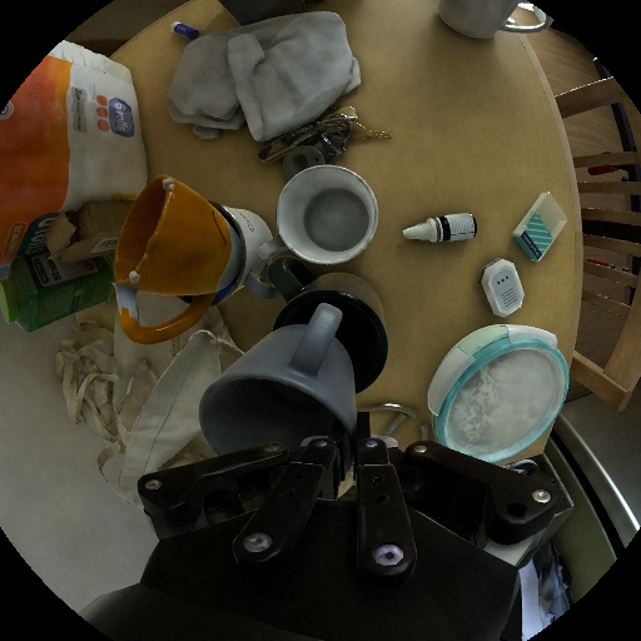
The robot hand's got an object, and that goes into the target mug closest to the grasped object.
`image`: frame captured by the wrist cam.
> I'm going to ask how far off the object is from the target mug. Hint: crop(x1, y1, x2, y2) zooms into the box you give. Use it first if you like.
crop(150, 250, 410, 510)
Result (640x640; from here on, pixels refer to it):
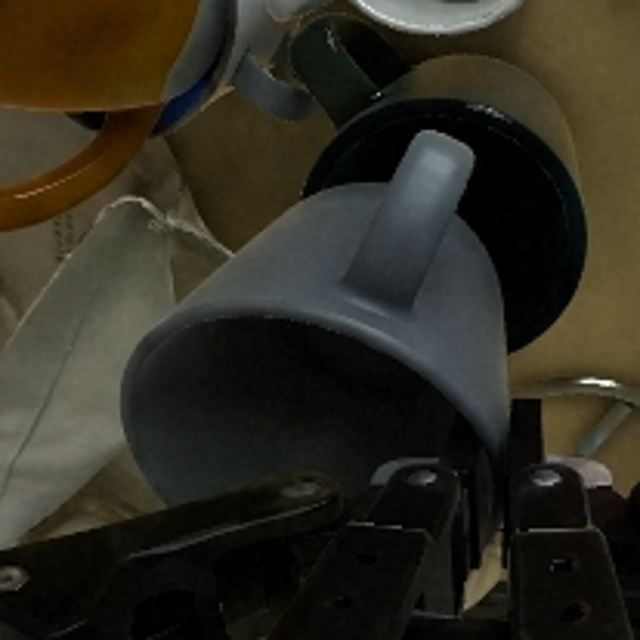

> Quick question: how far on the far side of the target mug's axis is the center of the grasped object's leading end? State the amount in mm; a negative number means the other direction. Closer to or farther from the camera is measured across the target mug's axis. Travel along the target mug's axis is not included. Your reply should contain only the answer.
18.4

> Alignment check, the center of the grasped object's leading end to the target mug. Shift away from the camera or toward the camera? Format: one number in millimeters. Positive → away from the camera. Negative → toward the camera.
-18.4

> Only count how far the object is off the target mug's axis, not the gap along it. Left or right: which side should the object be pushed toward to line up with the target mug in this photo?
right

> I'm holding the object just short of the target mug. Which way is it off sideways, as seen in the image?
Left.

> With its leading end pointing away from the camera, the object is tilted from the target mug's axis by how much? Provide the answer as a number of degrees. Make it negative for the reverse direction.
0

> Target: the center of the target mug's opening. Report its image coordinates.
x=437, y=247

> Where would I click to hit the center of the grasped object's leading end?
x=380, y=291

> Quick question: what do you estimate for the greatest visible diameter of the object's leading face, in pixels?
234 px

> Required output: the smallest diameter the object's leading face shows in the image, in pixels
196 px

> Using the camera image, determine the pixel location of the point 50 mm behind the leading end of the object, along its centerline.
x=339, y=386

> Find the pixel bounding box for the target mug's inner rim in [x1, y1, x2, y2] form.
[310, 118, 572, 357]

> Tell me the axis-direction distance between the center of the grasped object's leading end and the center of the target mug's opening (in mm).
7.7 mm

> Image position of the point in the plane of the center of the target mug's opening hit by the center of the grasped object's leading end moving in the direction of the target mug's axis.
x=385, y=279

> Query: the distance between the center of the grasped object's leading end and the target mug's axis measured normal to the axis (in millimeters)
21.7 mm
